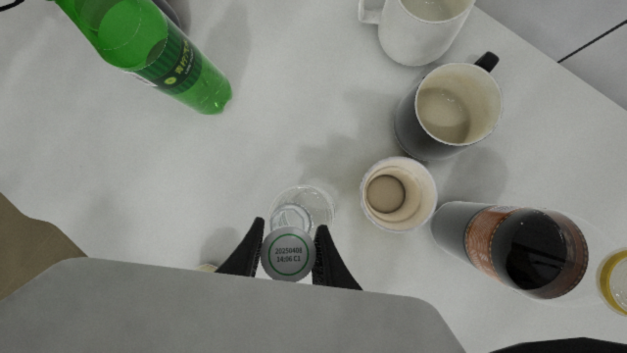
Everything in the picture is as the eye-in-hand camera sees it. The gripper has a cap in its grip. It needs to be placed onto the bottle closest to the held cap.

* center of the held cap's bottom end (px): (287, 252)
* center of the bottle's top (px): (287, 225)
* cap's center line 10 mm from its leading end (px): (288, 253)
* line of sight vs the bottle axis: 12.2°
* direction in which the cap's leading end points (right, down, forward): [-0.13, 0.17, 0.98]
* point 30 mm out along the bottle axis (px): (278, 231)
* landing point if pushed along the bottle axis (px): (295, 243)
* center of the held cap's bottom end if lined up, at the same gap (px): (278, 231)
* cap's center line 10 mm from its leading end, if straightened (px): (284, 255)
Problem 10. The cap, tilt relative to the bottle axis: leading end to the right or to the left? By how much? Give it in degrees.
left, 13.0°
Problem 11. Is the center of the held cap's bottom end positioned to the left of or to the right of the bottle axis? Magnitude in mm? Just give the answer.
right, 6 mm
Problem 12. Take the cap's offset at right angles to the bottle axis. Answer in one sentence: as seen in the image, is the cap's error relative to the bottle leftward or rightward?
Its error is rightward.
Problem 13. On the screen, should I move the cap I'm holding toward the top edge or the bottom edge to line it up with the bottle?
top
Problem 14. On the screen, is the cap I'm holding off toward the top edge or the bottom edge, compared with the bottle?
bottom
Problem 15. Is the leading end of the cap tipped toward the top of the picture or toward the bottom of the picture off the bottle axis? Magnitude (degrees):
down, 6.6°
